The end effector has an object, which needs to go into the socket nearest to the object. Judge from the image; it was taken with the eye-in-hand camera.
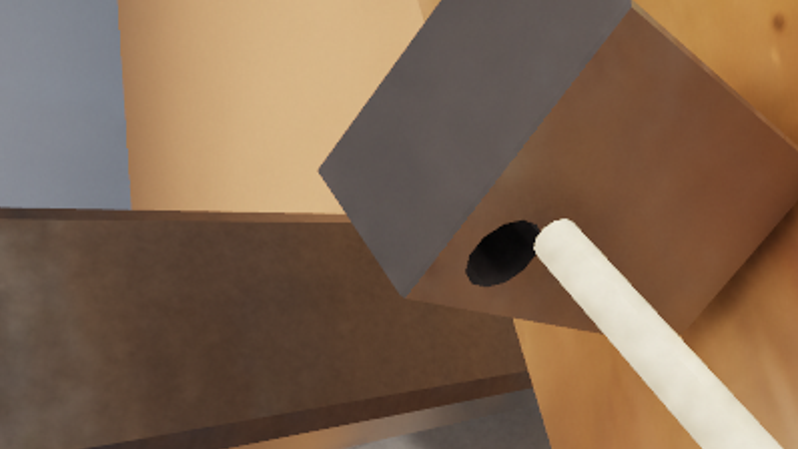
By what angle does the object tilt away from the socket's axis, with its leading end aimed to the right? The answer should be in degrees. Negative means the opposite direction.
-1
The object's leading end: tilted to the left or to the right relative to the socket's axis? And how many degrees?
Left, 1 deg
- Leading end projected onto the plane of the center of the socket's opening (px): (523, 202)
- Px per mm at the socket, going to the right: 9.5
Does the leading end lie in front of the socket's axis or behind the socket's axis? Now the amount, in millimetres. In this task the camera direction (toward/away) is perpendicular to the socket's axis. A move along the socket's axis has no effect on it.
In front, 4.9 mm
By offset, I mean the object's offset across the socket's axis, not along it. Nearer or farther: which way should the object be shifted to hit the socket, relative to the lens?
Farther
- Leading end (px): (554, 238)
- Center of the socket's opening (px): (504, 254)
